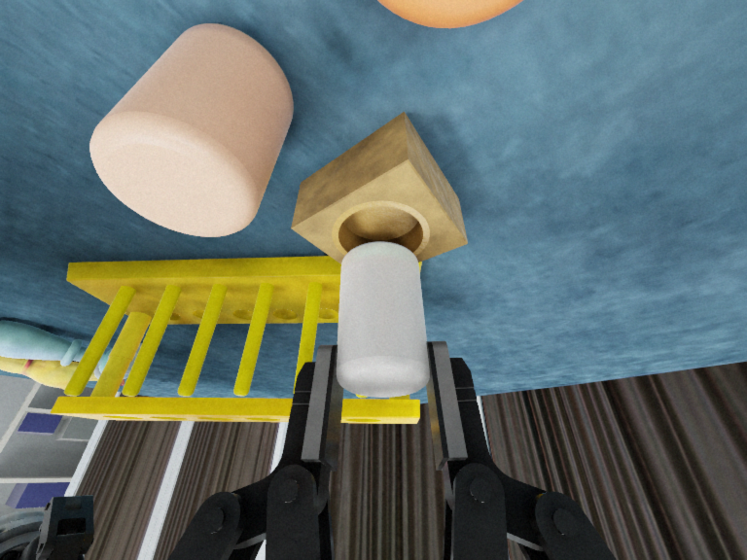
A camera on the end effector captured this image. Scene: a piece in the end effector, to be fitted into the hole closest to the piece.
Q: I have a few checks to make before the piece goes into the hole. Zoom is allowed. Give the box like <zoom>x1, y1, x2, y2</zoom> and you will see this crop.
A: <zoom>260, 140, 520, 400</zoom>
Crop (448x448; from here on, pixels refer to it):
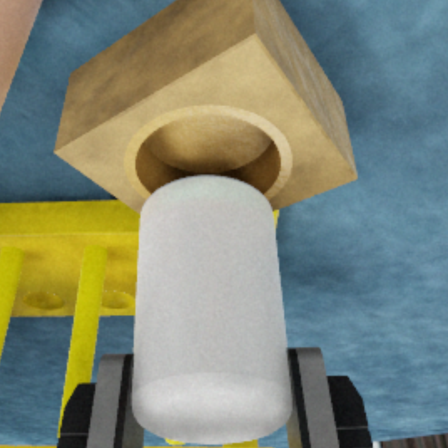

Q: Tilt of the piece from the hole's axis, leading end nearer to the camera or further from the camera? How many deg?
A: 4 deg further

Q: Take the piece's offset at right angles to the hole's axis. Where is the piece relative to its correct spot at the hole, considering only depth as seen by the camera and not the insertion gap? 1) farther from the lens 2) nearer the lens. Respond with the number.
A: 1
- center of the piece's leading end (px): x=206, y=220
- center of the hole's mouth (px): x=208, y=168
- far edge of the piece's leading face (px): x=206, y=258
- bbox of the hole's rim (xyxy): [135, 114, 281, 211]
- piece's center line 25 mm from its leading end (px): x=207, y=300
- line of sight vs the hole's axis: 50 deg
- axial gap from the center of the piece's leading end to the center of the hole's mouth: 5.5 mm
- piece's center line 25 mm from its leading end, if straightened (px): x=206, y=304
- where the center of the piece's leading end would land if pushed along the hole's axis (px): x=206, y=204
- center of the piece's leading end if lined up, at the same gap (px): x=208, y=185
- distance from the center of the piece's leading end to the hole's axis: 15.0 mm
